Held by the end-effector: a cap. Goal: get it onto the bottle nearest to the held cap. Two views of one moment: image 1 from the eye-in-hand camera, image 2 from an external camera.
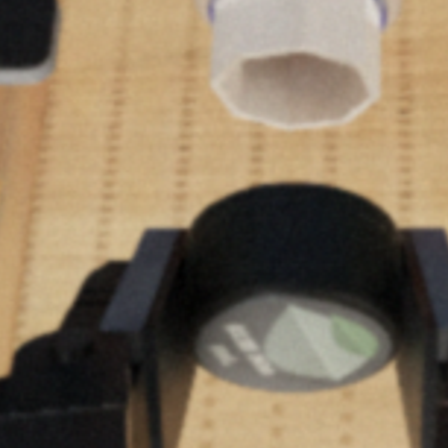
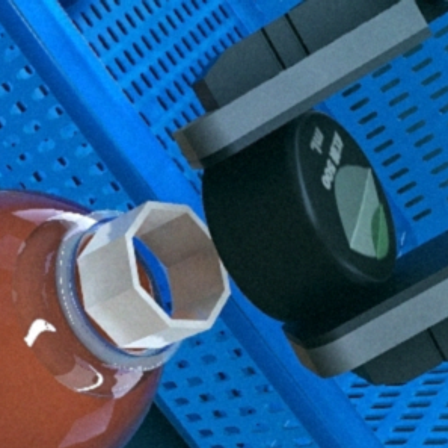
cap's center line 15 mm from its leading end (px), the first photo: (293, 336)
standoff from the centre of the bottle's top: 22.6 mm
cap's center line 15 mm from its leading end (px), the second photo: (337, 198)
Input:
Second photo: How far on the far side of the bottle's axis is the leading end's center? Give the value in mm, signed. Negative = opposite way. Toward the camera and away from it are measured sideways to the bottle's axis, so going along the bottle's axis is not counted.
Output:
-4.0
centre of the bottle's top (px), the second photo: (179, 265)
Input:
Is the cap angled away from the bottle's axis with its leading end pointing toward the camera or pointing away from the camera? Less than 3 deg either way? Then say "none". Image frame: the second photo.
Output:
toward
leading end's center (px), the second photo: (257, 234)
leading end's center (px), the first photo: (293, 243)
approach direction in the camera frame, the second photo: [-0.57, 0.30, 0.76]
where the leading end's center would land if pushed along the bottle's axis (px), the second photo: (167, 275)
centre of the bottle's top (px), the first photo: (296, 91)
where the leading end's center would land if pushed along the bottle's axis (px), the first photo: (297, 104)
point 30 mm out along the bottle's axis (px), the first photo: (290, 283)
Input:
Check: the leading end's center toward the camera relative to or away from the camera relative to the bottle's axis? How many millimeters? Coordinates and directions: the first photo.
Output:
away, 4.0 mm
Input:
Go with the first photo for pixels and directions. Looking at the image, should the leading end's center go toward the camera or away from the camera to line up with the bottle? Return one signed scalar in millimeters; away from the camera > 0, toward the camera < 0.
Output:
-4.0
